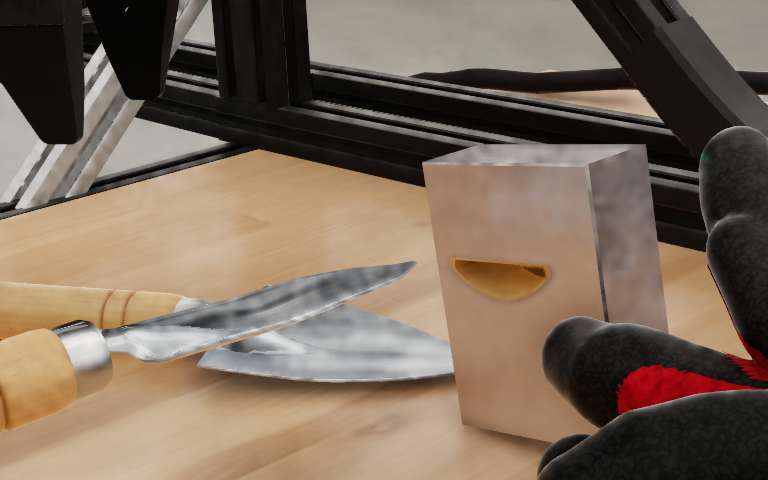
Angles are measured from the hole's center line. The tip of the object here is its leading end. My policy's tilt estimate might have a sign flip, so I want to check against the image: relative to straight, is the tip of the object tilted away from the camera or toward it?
The tip is tilted toward the camera.

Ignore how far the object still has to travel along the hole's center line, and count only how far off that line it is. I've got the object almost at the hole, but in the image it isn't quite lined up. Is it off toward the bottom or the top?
top

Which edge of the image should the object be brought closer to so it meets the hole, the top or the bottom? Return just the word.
bottom

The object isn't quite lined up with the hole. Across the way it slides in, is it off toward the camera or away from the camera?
away
